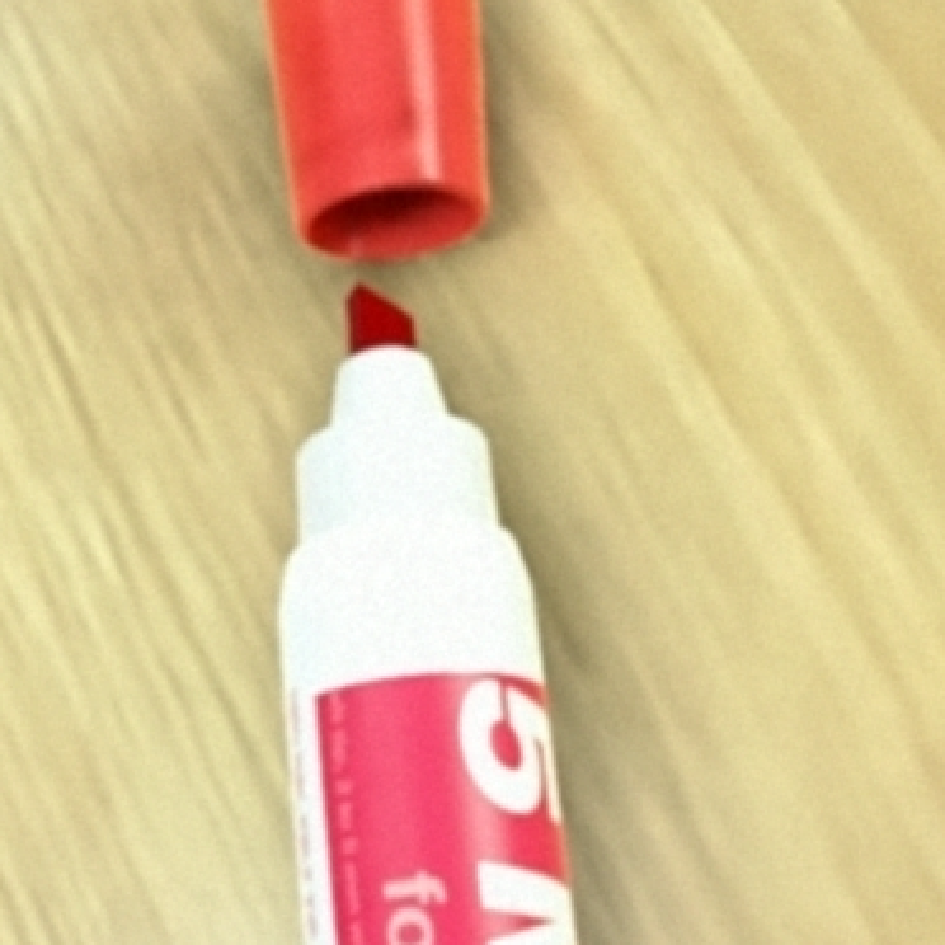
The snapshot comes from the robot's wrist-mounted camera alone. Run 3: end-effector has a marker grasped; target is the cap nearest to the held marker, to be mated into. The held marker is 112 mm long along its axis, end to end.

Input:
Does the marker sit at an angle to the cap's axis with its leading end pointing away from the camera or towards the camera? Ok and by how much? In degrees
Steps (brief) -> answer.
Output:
If it were straight, the marker would be seen about 68° from end-on
It's seen about 58° from end-on
Its tail end leans 68 - 58 = 10° towards the camera, so its leading end points away from the camera
Answer: Away, 10°

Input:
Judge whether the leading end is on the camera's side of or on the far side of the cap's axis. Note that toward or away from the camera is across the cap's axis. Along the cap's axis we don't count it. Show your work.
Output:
Leading end at (367, 292), cap at (391, 224)
Gap along the axis ≈ 8.8 mm
Pushed straight in, it lands at (357, 185)
Its miss has a component of 42.2 px towards the camera
Scale that way ≈ 5.51 px/mm
Offset = 42.2 / 5.51 = 7.7 mm
Answer: Camera's side

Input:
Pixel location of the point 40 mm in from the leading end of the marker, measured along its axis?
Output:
(418, 848)

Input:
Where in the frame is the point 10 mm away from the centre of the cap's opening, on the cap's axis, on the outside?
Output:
(403, 339)

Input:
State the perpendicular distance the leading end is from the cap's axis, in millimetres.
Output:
8.0 mm
